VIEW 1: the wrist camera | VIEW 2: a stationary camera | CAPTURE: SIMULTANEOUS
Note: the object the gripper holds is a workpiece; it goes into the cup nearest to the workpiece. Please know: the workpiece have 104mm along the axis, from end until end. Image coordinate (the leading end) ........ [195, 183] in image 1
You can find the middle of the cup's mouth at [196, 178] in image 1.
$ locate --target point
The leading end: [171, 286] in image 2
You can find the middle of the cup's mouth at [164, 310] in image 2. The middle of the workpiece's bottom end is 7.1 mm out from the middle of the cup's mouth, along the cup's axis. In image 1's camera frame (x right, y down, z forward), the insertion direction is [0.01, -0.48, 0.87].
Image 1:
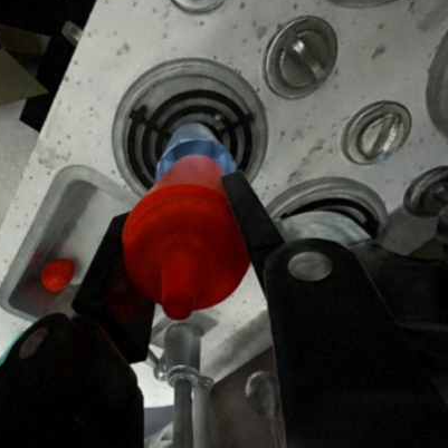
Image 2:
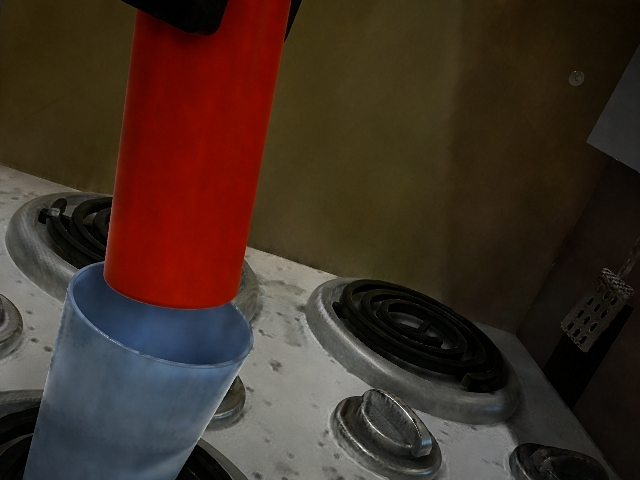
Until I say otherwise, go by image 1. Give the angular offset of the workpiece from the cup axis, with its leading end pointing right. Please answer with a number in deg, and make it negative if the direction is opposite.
3
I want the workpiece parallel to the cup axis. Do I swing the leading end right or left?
left
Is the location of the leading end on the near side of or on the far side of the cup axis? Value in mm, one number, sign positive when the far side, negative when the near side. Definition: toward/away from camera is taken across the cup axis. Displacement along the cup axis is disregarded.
0
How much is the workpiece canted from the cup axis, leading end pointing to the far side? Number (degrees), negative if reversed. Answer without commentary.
12
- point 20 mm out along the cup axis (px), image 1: [198, 193]
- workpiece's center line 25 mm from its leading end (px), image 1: [193, 194]
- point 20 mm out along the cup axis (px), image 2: [190, 241]
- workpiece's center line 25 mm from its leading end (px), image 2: [186, 189]
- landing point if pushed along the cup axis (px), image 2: [162, 310]
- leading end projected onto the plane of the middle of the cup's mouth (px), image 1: [194, 178]
